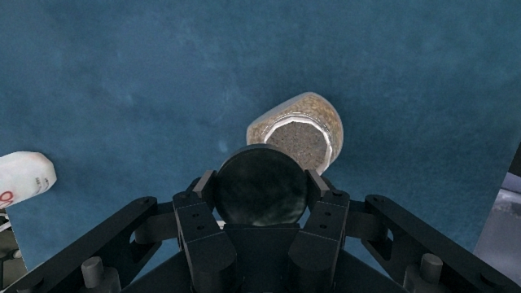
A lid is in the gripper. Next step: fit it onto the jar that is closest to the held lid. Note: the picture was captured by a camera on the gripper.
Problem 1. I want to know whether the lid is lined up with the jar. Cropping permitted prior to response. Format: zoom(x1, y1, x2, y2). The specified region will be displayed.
zoom(140, 50, 350, 260)
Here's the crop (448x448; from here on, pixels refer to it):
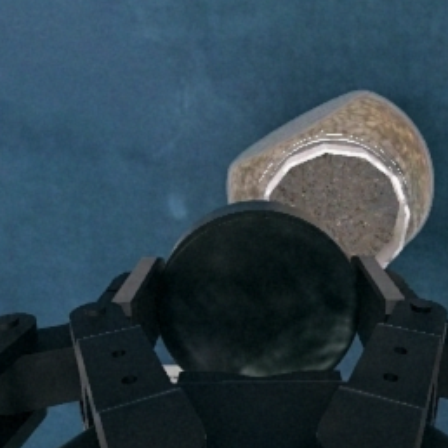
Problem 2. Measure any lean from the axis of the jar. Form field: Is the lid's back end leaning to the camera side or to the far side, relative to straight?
The back end leans 4° to the camera side.
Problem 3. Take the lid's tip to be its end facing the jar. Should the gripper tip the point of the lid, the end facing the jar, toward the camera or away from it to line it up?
Toward the camera
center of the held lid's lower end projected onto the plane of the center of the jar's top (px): (264, 255)
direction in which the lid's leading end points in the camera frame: [-0.01, -0.23, 0.97]
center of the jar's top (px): (333, 222)
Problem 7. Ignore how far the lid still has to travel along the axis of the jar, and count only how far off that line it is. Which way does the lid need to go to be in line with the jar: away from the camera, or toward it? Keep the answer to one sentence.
It needs to go toward the camera.
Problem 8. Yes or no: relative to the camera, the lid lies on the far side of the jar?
Yes
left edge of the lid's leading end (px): (163, 291)
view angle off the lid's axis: 24°
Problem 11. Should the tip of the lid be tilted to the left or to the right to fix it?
The tip should be tilted to the right.
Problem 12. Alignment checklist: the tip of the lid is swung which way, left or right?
left
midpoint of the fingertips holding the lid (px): (257, 285)
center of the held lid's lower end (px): (257, 291)
